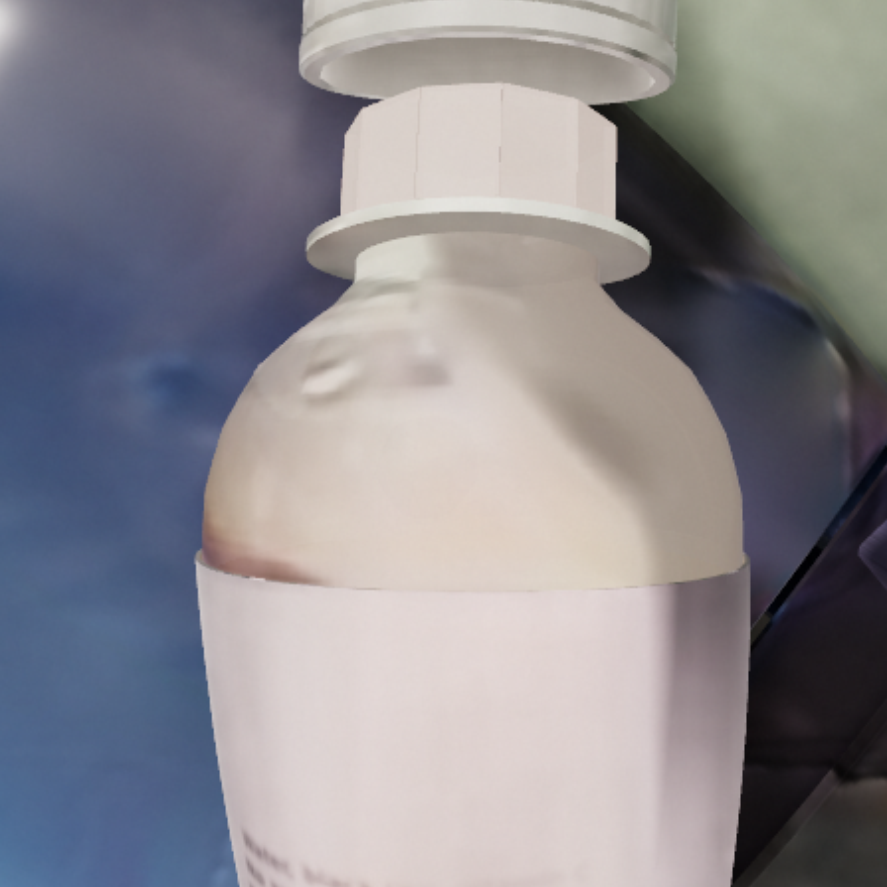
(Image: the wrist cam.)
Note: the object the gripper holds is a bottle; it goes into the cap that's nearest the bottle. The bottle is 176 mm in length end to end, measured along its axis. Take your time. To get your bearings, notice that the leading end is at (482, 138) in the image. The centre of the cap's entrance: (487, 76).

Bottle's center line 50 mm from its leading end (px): (472, 533)
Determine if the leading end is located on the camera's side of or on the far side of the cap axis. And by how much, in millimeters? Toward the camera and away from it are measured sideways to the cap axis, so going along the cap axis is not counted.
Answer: Far side, 14.2 mm
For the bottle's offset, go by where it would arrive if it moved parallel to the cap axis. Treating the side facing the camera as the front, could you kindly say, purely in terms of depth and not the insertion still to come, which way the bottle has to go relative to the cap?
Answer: Toward the front
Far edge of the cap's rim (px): (486, 103)
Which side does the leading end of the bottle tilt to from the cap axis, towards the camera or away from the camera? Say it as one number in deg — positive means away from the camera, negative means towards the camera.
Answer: 15
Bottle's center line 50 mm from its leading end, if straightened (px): (472, 510)
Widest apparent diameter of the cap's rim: 332 px
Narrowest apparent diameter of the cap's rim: 67 px
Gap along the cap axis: 5.3 mm
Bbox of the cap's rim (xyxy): [322, 36, 654, 103]
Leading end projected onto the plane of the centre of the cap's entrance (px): (483, 98)
